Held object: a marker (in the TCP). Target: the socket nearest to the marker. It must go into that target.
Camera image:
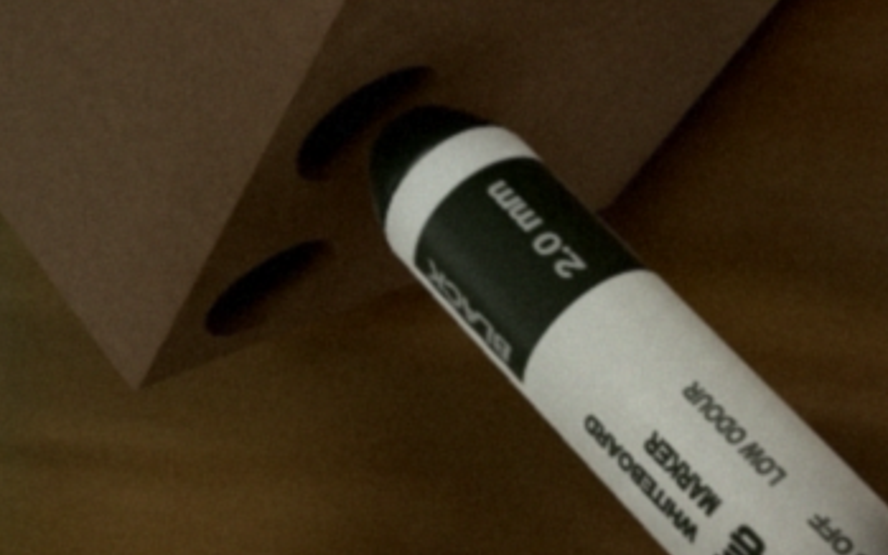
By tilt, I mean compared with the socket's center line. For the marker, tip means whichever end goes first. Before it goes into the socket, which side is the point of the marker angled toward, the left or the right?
It's angled toward the left.
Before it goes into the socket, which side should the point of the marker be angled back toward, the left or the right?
It should be angled back toward the right.
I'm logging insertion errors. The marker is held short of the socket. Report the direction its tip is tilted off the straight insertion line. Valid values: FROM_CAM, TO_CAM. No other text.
FROM_CAM
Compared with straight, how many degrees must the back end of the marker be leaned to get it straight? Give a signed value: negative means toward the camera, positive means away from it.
+16°
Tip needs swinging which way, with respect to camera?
Toward the camera.
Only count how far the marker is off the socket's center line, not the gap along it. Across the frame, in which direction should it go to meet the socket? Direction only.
left
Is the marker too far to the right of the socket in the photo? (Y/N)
Y
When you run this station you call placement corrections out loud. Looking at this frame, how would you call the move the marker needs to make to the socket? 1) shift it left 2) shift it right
1
